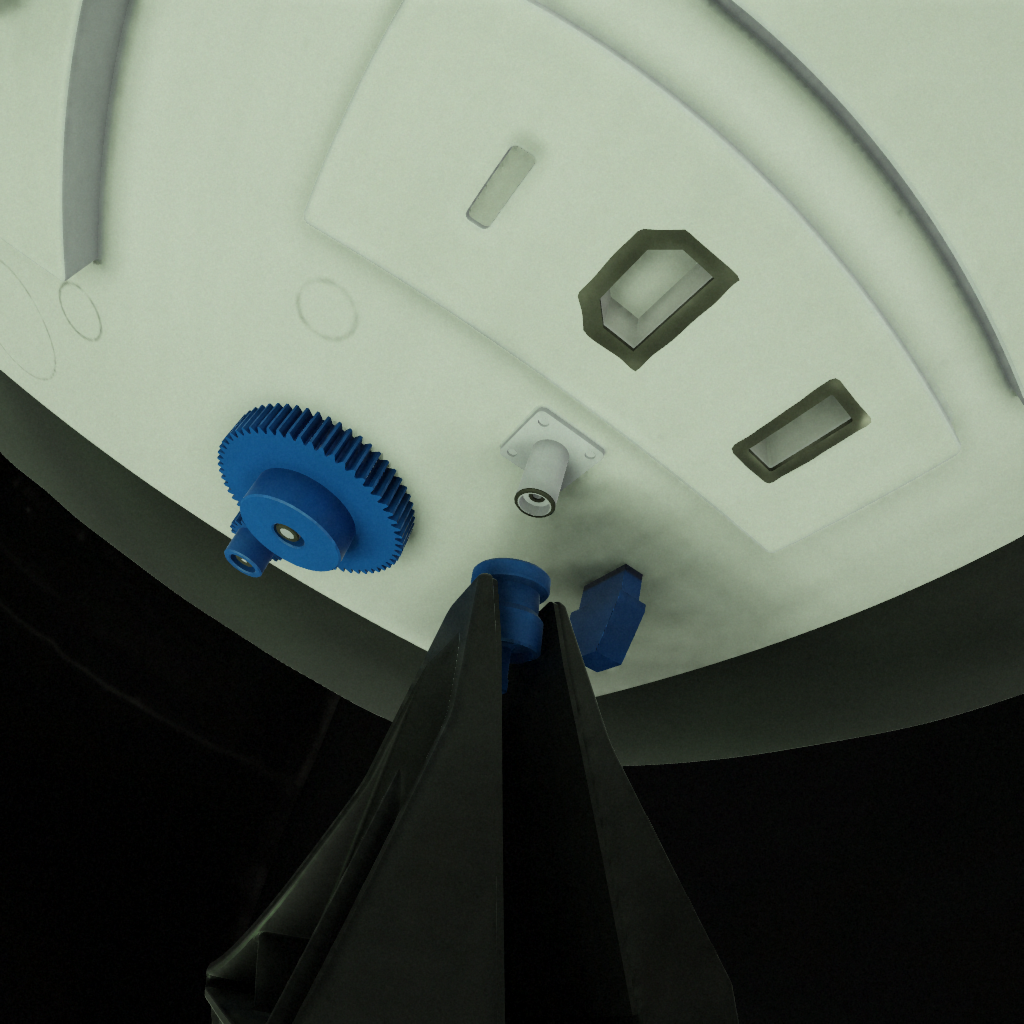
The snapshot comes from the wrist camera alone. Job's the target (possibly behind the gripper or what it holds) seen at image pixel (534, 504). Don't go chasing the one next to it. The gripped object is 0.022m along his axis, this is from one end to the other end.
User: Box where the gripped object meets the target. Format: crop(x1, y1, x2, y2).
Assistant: crop(370, 460, 600, 690)
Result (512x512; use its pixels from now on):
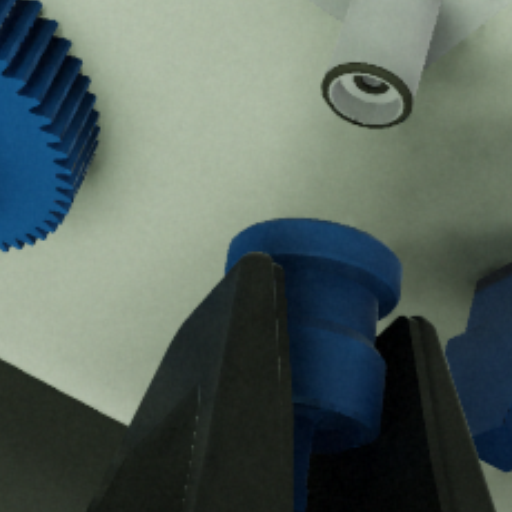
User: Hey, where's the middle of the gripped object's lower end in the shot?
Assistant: (316, 257)
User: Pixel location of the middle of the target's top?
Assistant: (365, 99)
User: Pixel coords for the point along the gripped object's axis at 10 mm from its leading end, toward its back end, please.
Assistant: (300, 367)
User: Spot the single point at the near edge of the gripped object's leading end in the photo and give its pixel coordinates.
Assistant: (330, 217)
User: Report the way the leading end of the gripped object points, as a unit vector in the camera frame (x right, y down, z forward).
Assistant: [0.13, -0.83, 0.55]
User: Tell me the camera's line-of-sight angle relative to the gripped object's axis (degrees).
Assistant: 63.8°
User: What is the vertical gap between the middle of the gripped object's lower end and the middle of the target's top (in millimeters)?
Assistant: 15 mm
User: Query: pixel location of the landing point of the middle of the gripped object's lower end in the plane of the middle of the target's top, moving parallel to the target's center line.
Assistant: (358, 124)
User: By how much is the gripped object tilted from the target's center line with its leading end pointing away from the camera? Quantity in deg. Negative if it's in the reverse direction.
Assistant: -4.7
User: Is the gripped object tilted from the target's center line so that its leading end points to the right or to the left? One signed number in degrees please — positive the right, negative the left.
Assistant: -8.5
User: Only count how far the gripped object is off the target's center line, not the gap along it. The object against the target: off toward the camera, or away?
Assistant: away
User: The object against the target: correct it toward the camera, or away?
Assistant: toward the camera
